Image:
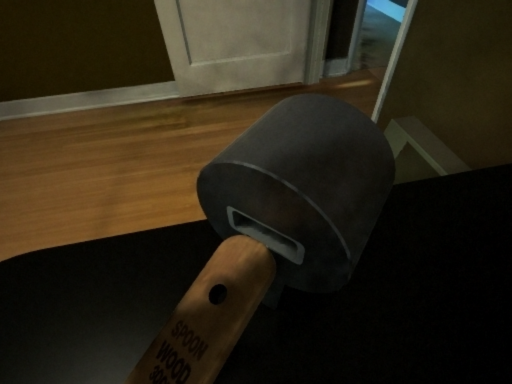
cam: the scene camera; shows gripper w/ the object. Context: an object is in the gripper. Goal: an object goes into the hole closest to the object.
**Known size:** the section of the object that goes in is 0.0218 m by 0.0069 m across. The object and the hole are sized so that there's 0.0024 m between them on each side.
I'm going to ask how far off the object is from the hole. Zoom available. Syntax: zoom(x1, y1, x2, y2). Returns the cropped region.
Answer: zoom(110, 130, 350, 370)
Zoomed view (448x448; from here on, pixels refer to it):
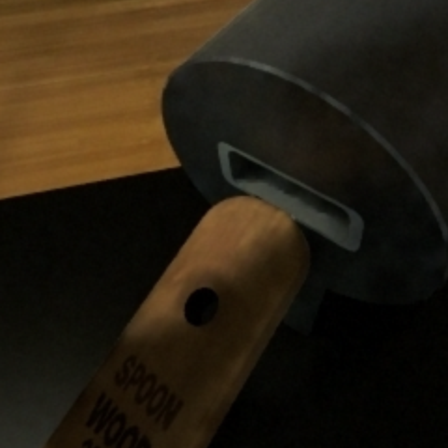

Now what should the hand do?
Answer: Swing the object's rear end 4° to the left and 11° toward the viewer, pivoting on its leading end. Roll it 12° clockwise, as seen from its rear end. Then slide it straight in.
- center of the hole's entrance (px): (286, 195)
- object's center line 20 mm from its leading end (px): (212, 307)
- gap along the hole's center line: 3.5 mm
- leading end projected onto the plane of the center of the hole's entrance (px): (286, 196)
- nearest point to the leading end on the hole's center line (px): (275, 209)
